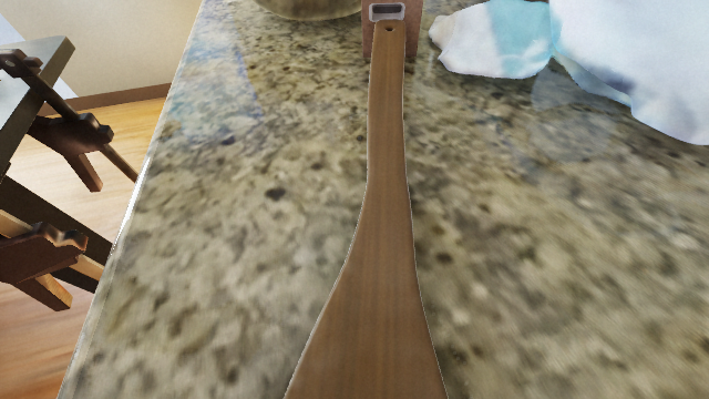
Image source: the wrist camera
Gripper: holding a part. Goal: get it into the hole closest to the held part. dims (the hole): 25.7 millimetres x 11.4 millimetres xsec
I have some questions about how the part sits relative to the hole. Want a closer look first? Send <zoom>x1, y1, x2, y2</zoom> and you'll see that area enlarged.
<zoom>320, 0, 440, 120</zoom>
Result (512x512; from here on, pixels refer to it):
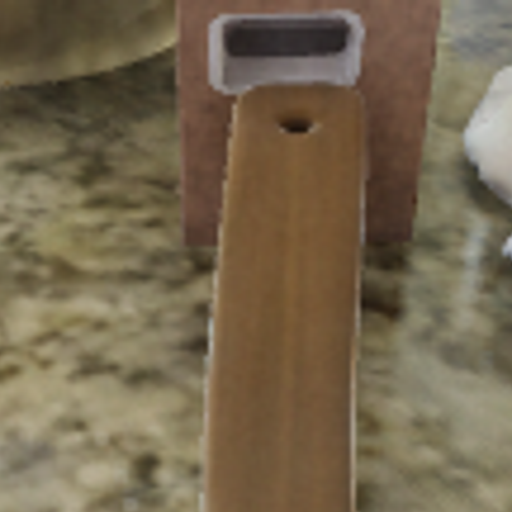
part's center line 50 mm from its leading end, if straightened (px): (298, 218)
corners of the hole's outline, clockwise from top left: (218, 20), (355, 15), (349, 86), (218, 89)
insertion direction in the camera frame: [0.09, -0.78, 0.62]
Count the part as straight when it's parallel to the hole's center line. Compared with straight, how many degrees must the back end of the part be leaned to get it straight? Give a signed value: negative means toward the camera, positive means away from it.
-4°
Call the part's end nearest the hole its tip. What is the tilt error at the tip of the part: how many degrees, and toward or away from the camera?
4° toward the camera
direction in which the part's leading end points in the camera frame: [0.09, -0.83, 0.55]
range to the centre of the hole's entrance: 26.6 cm
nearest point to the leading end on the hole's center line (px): (284, 64)
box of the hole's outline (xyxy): [218, 15, 355, 89]
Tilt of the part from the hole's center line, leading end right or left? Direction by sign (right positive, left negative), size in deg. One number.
1
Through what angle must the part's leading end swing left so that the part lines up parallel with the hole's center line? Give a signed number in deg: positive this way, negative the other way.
1
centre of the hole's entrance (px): (284, 53)
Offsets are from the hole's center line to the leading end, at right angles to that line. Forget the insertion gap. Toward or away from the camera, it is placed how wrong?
Too far away from the camera
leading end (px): (298, 106)
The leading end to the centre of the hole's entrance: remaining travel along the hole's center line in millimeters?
Can't tell exactly at this size: about 0 to 22 mm. A closer look would help.
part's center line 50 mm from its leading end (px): (294, 241)
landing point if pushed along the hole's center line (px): (298, 95)
